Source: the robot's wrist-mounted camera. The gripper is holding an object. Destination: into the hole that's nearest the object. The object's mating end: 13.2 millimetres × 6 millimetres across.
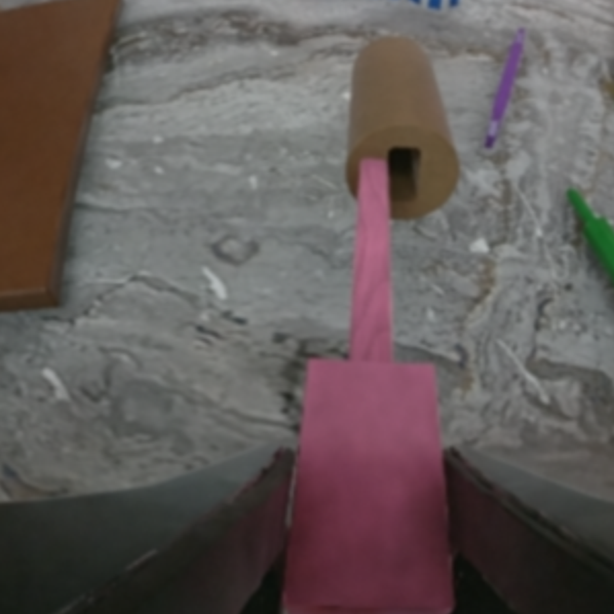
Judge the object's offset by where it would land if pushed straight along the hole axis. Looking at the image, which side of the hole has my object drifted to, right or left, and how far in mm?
Left, 6.7 mm
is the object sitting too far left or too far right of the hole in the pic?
too far left
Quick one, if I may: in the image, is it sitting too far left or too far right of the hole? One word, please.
left
